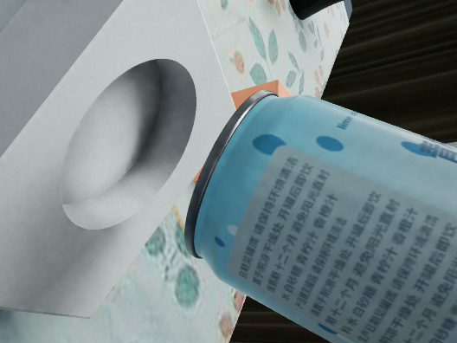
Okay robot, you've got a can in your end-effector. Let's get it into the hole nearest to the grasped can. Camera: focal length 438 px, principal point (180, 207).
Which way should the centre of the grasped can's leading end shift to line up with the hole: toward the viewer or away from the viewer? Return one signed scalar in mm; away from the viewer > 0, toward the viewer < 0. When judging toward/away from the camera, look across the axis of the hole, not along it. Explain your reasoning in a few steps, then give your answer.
Leading end at (232, 175), hole at (136, 150)
Gap along the axis ≈ 33.7 mm
Pushed straight in, it lands at (147, 123)
Its miss has a component of 4.6 px toward the viewer
Scale that way ≈ 1.7 px/mm
Offset = 4.6 / 1.7 = 2.7 mm
=> 2.7
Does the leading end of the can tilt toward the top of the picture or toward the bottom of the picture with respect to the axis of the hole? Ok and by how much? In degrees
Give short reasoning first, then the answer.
Leading end at (232, 175)
50 mm back along its center line: (408, 256)
If it were straight, that would be at (396, 278)
The difference has a component of 25.4 px toward the top of the picture
At about 4.12 px/mm, that's 25.4 / 4.12 = 6.2 mm
Its rear end leans asin(6.2 / 50) = 7° that way, so its leading end points toward the bottom of the picture
=> 7 degrees down
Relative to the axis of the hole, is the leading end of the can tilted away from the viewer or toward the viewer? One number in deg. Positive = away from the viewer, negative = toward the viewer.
-3
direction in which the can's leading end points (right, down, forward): [-0.83, -0.43, 0.35]
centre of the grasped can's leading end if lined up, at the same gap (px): (216, 204)
